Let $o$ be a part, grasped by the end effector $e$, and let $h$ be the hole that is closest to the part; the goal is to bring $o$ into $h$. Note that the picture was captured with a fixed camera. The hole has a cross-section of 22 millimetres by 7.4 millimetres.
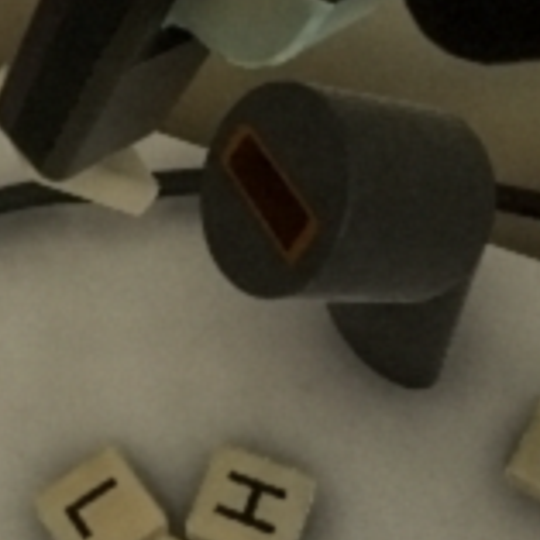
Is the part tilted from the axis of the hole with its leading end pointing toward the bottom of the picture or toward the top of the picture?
down
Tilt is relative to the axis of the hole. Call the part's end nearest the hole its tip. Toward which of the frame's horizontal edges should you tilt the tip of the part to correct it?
Toward the top edge
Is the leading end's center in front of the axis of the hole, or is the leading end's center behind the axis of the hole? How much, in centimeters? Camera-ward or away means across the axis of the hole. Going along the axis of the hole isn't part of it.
in front, 0.87 cm
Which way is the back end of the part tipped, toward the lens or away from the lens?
Toward the lens
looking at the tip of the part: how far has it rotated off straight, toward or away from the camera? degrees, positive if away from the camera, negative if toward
+9°
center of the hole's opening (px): [266, 189]
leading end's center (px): [126, 159]
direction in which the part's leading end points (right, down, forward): [0.74, 0.23, 0.63]
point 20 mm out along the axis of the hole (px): [167, 179]
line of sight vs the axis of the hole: 48 degrees
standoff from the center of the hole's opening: 3.33 cm
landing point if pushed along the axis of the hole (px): [306, 179]
